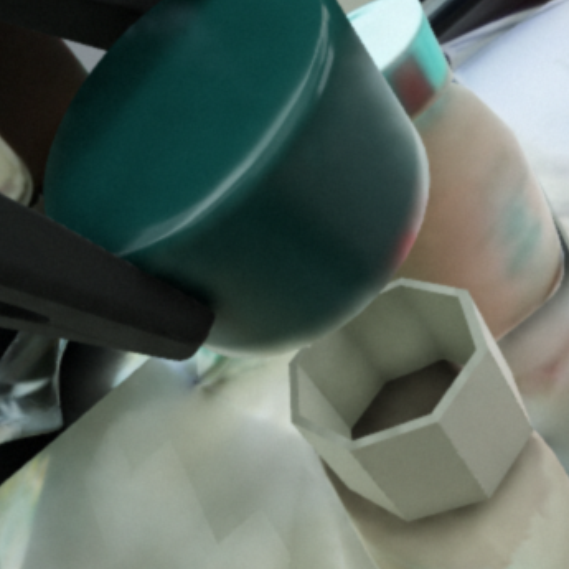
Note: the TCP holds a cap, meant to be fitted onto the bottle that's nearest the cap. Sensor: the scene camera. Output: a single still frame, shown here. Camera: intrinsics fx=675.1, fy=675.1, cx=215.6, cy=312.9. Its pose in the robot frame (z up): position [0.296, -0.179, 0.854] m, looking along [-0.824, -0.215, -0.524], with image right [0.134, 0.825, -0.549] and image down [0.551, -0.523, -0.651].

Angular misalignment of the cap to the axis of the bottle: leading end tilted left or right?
Right
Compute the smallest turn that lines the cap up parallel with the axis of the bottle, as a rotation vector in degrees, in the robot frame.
[-6, -16, 0]
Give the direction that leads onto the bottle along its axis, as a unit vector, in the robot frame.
[0.00, 0.00, -1.00]
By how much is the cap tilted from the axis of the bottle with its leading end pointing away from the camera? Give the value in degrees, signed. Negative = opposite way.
+15.1
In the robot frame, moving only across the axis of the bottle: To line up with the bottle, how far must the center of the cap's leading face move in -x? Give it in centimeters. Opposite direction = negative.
-0.02
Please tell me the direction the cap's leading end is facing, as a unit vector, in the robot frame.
[-0.27, 0.11, -0.96]
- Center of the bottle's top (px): (377, 356)
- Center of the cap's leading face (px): (281, 219)
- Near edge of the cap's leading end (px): (355, 316)
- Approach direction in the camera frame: [0.55, 0.65, 0.52]
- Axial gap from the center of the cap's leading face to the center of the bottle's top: 2.63 cm
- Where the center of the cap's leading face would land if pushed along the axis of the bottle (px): (375, 356)
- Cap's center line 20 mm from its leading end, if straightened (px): (184, 78)
